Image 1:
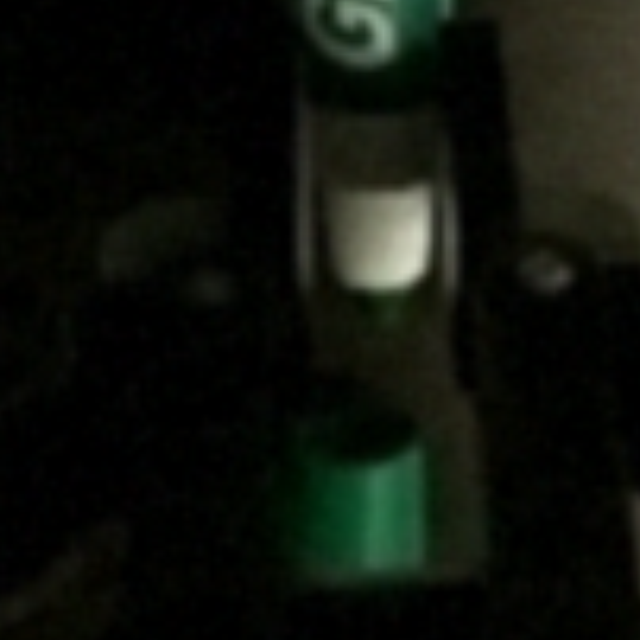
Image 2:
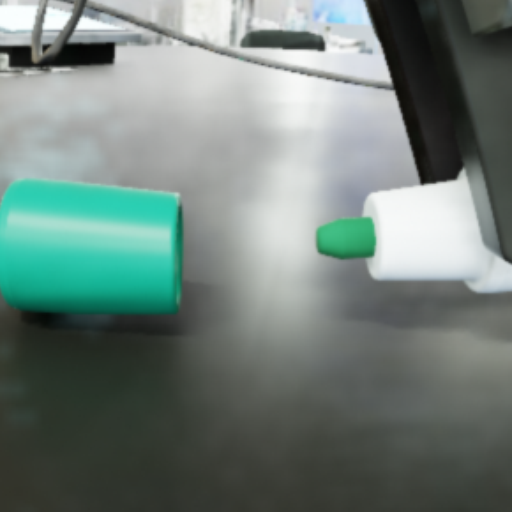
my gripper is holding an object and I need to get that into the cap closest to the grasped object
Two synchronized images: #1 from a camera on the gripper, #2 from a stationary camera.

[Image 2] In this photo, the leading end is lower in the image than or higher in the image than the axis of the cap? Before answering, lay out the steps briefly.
Leading end at (316, 240), cap at (178, 254)
Gap along the axis ≈ 17.4 mm
Pushed straight in, it lands at (177, 236)
Its miss has a component of 17.4 px up in the image
Scale that way ≈ 7.84 px/mm
Offset = 17.4 / 7.84 = 2.2 mm
Answer: higher
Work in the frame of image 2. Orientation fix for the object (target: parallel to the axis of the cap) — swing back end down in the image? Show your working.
Leading end at (316, 240)
10 mm back along its center line: (393, 235)
If it were straight, that would be at (393, 241)
The difference has a component of 6.4 px up in the image
At about 7.83 px/mm, that's 6.4 / 7.83 = 0.8 mm
Its back end leans asin(0.8 / 10) = 5° that way, so its leading end points down in the image
Answer: yes
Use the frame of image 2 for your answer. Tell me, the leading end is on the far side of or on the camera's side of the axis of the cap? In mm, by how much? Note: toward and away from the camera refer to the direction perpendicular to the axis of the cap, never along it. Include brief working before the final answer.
Image 2: leading end at (316, 240), cap at (178, 254)
Image 1: leading end at (381, 319), cap at (355, 434)
Let g be the gap along the axis, d the offset away from image 2's camera, and s the offset downward in image 2
s ≈ -2.2 mm
In image 2 it looks 17.0 mm out along the axis: 1.0 g + 0.07 d = 17.0
In image 1 it looks 3.5 mm across the axis (right is positive): -0.97 d + 0.23 s = 3.5
Solving: g = 17.3 mm, d = -4.1 mm
Answer: 4.1 mm to the camera's side
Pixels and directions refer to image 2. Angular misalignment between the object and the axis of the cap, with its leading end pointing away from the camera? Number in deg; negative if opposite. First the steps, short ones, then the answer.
If it were straight, the object would be seen about 98° from end-on
It's seen about 98° from end-on
Its back end leans 98 - 98 = 0°
Answer: 0
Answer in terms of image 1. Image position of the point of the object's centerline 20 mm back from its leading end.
(376, 169)
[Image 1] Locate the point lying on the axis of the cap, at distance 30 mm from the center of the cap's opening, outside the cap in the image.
(350, 212)
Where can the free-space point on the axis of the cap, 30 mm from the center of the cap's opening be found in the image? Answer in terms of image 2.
(404, 258)
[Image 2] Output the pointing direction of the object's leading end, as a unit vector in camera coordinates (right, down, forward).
[-1.00, 0.05, -0.05]
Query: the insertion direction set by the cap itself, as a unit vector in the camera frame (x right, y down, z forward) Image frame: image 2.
[-1.00, -0.03, -0.04]
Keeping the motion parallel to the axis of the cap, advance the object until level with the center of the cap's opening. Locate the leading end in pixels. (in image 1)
(383, 446)
